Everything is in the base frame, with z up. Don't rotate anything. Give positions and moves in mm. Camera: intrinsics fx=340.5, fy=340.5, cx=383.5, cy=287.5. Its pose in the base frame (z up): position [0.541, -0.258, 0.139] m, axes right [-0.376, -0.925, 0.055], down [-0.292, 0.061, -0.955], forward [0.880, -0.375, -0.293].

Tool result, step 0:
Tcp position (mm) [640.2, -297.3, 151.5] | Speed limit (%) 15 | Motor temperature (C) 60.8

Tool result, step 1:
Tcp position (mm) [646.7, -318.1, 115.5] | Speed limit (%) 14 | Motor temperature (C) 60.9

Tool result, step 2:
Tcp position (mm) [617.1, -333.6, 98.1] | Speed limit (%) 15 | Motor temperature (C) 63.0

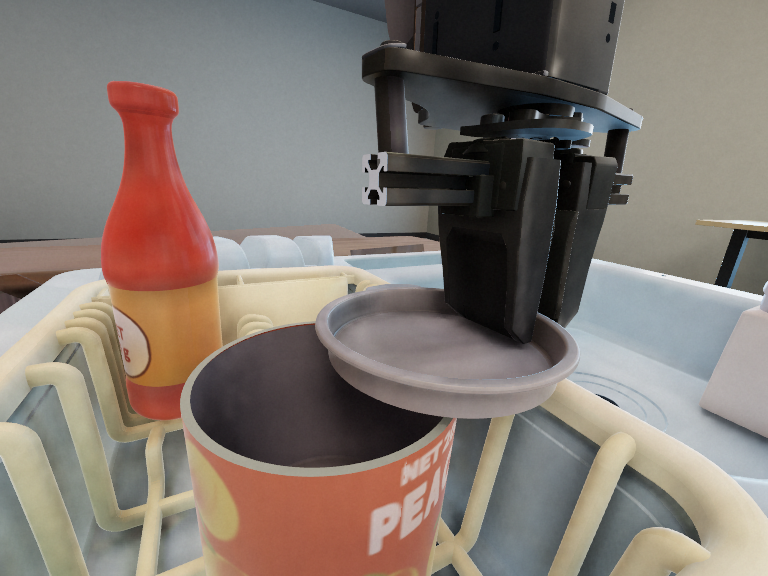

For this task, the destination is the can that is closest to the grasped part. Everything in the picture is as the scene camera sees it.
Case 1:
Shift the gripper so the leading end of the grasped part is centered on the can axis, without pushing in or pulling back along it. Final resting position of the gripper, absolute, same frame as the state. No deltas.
[618.7, -304.0, 98.1]

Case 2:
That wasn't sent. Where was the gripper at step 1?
[646.7, -318.1, 115.5]

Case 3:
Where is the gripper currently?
[617.1, -333.6, 98.1]
